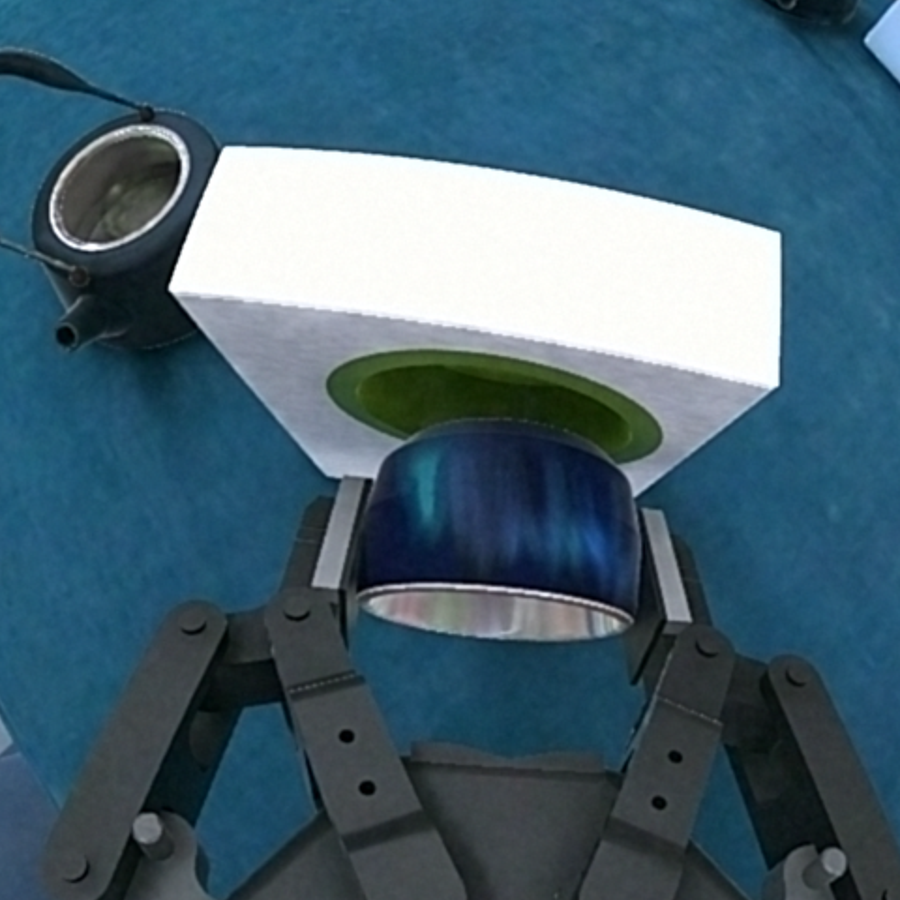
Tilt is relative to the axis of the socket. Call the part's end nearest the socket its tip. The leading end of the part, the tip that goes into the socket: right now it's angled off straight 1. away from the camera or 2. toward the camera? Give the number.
1
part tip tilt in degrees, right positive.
-4
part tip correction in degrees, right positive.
4
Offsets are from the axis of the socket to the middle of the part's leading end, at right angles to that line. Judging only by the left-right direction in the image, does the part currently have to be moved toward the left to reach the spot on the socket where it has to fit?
Yes
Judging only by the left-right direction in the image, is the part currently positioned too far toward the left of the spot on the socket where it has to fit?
No
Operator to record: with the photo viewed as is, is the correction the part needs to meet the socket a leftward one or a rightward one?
Leftward
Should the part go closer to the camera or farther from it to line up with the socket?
Closer
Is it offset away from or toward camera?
Away
